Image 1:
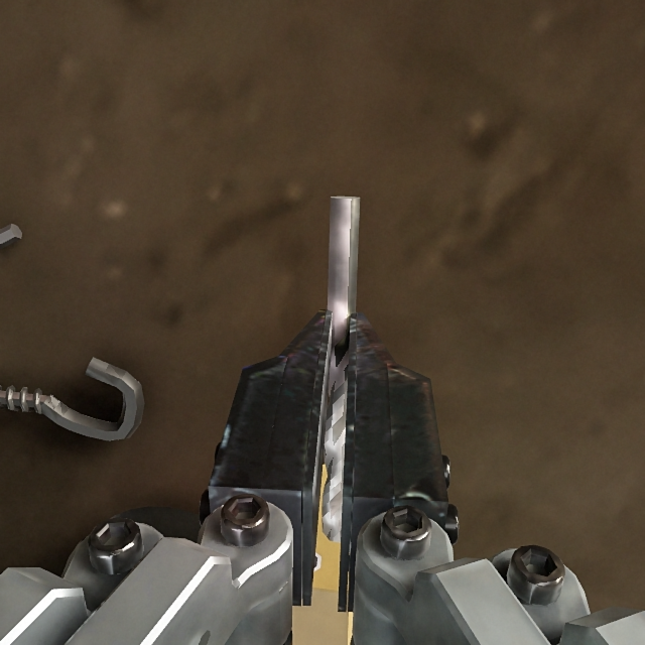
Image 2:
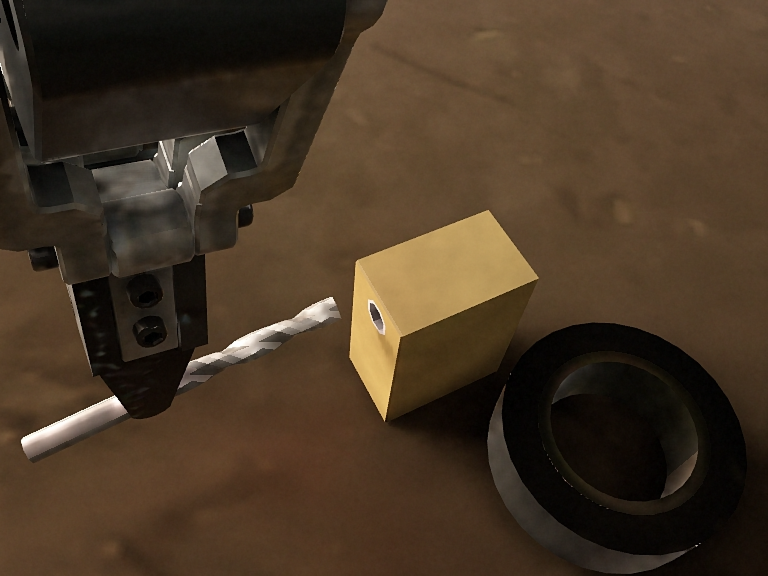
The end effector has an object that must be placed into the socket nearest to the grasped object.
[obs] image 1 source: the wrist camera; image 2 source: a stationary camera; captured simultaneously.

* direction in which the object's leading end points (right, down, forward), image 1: [-0.02, 0.97, 0.26]
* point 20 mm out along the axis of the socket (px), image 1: (302, 483)
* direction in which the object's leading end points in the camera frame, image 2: [0.88, -0.41, 0.23]
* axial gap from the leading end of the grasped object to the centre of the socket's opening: 7 mm
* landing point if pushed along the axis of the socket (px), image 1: (333, 561)
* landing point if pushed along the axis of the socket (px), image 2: (362, 297)
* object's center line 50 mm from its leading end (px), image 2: (128, 403)
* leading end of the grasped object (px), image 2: (336, 307)
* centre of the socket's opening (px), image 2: (376, 317)
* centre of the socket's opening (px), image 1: (301, 561)
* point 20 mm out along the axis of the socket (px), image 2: (295, 350)
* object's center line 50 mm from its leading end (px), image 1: (341, 309)
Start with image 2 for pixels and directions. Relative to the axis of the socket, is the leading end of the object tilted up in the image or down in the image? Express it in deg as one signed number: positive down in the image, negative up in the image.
-3
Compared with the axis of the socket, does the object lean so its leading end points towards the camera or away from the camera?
towards
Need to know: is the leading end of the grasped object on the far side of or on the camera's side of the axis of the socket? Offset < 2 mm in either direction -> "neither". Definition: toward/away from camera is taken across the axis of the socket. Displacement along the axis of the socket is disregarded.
far side
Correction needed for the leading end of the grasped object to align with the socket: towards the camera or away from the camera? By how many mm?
towards, 4 mm
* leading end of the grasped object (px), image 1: (334, 535)
